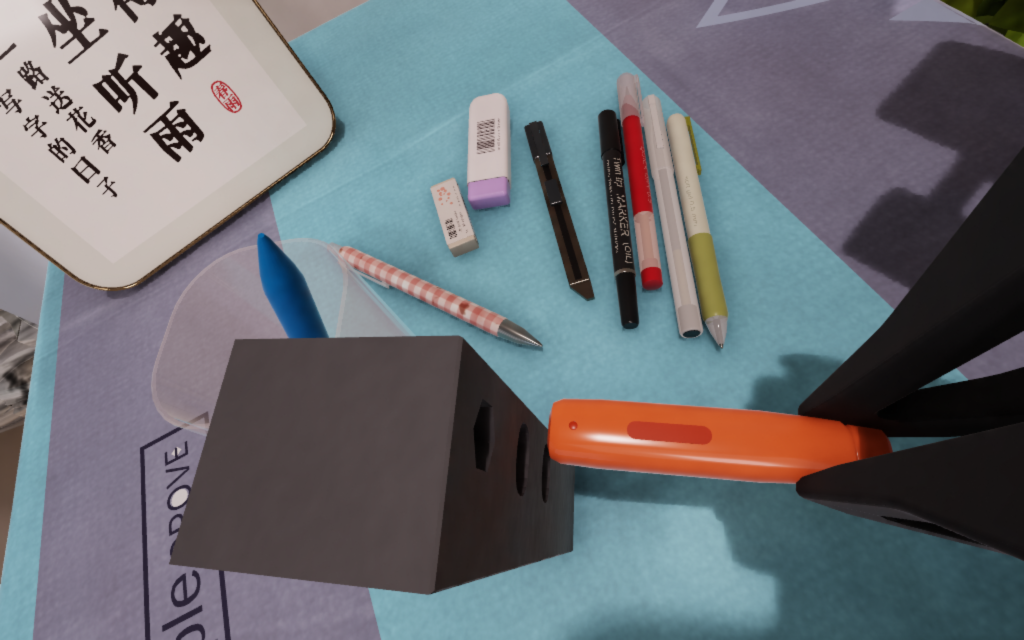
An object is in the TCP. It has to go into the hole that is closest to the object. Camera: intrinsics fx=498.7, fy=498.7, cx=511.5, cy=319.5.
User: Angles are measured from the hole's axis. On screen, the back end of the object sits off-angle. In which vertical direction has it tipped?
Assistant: Down
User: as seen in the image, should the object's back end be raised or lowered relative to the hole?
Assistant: it should be raised.
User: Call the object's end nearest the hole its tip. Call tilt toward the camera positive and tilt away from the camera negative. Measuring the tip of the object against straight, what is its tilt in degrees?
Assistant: +3°
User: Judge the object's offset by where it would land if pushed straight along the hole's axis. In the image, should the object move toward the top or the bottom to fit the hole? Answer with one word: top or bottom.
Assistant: bottom
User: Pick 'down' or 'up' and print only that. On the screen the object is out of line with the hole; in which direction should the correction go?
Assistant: down
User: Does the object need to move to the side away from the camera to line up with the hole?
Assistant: No
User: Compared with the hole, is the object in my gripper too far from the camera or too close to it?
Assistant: It's too far from the camera.
